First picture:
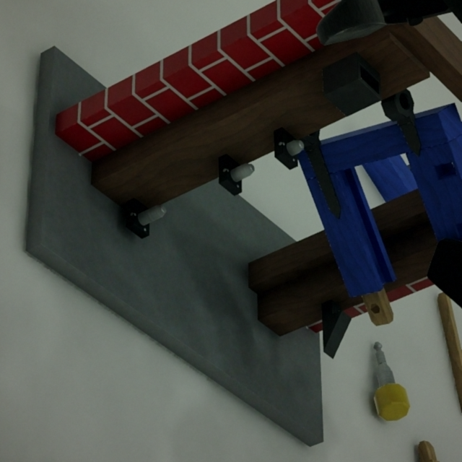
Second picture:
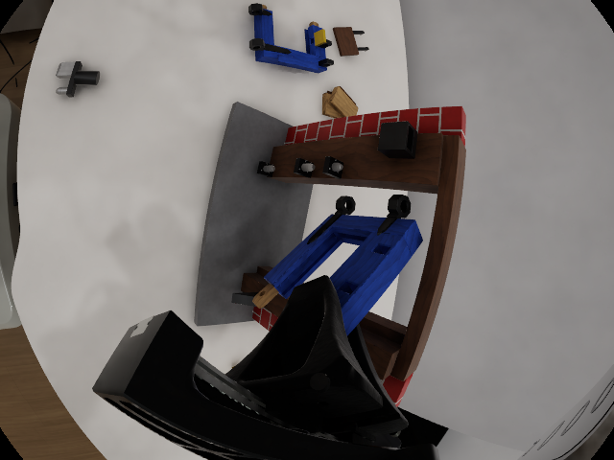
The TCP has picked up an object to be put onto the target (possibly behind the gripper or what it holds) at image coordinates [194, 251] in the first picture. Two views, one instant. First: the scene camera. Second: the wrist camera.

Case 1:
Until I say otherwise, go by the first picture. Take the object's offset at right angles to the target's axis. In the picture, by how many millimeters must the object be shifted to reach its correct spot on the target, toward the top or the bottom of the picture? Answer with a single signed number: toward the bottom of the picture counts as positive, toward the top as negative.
-13.2 mm

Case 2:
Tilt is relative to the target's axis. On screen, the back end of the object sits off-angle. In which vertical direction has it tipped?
Down

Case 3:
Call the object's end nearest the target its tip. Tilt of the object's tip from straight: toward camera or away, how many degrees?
Away, 11°

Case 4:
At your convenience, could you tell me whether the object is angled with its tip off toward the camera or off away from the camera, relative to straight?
Away

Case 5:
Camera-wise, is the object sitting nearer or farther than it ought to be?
farther

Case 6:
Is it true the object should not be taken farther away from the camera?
Yes
